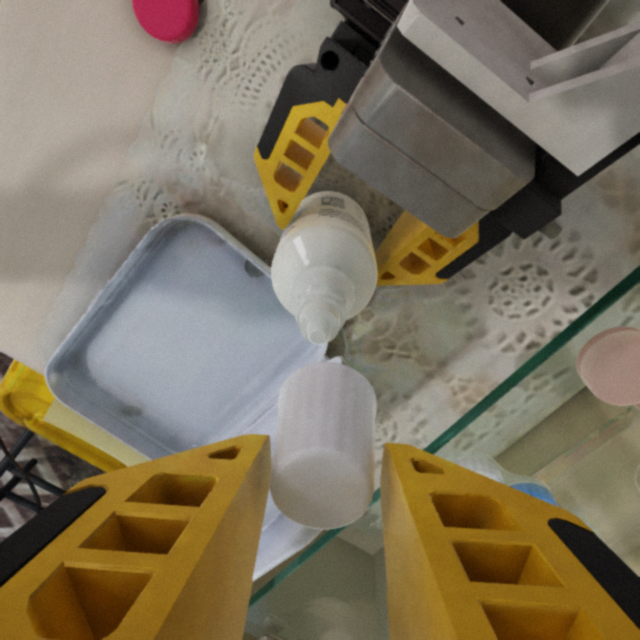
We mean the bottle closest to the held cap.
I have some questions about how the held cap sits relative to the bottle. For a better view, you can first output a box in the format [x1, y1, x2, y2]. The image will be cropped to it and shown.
[160, 240, 430, 510]
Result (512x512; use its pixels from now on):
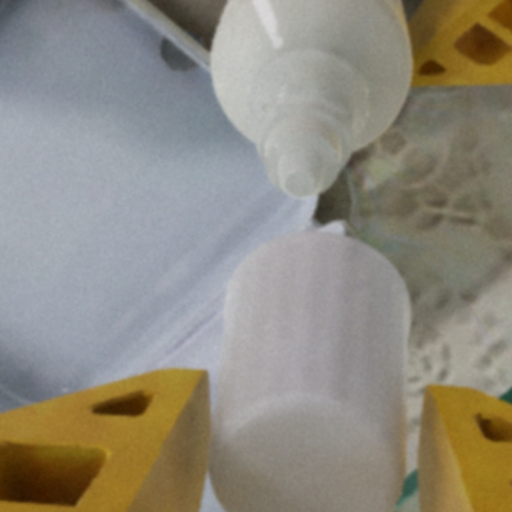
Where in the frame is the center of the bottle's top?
(300, 184)
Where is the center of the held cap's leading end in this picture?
(317, 310)
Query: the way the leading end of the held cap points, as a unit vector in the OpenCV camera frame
[0.06, -0.39, 0.92]
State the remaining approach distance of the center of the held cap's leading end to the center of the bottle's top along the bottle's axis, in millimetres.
30.1 mm
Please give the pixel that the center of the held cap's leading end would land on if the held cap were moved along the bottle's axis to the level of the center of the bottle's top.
(324, 197)
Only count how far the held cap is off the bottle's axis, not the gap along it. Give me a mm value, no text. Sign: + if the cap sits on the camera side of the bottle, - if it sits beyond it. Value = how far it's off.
-2.1
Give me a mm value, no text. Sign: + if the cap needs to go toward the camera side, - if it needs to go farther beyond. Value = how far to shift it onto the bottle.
2.1
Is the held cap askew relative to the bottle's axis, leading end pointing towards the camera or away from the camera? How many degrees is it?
away, 4°
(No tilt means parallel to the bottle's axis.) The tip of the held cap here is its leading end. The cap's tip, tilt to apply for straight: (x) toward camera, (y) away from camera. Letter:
x
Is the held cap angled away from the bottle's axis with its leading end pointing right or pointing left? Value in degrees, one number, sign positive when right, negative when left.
0
